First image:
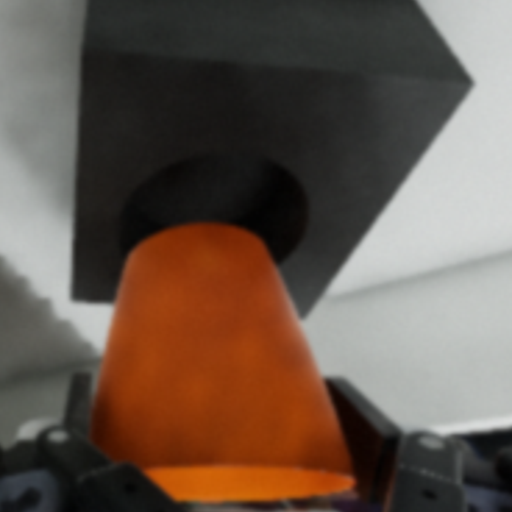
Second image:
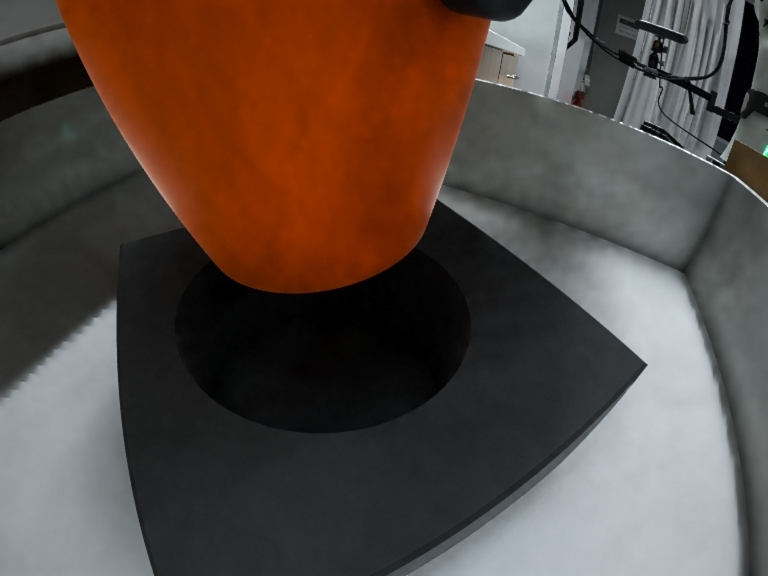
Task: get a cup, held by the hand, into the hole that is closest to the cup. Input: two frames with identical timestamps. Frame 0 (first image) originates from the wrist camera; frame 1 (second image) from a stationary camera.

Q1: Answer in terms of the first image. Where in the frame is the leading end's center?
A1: (194, 263)
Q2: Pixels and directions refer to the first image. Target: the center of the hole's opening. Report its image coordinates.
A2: (209, 232)
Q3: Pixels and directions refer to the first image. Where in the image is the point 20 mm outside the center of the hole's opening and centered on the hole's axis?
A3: (213, 271)
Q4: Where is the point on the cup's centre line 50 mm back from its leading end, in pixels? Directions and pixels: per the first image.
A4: (204, 394)
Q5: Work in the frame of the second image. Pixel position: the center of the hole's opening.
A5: (322, 298)
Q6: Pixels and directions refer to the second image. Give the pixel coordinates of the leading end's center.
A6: (316, 215)
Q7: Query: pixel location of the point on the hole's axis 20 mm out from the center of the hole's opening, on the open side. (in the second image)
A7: (322, 226)
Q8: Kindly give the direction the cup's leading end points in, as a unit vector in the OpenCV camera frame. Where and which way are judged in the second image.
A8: [0.03, 0.70, 0.72]
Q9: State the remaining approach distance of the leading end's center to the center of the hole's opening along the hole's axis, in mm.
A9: 19 mm
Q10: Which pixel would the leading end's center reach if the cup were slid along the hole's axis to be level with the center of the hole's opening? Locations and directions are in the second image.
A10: (316, 279)
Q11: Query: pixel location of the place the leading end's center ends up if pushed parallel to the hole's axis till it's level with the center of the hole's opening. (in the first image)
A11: (191, 228)
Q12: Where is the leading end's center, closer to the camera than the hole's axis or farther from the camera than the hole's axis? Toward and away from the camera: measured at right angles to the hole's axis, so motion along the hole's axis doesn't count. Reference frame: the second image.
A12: farther
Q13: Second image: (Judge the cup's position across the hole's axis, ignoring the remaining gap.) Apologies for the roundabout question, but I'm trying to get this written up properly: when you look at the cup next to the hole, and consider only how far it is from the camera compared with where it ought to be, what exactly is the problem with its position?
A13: It's too far from the camera
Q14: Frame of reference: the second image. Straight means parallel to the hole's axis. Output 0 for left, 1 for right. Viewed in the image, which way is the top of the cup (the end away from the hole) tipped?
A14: 0
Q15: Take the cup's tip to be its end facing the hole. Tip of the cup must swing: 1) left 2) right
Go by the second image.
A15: 1
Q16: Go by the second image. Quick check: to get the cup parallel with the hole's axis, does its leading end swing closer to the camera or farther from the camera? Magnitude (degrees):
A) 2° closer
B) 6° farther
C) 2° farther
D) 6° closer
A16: D
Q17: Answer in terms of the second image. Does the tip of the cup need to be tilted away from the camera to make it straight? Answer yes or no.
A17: no
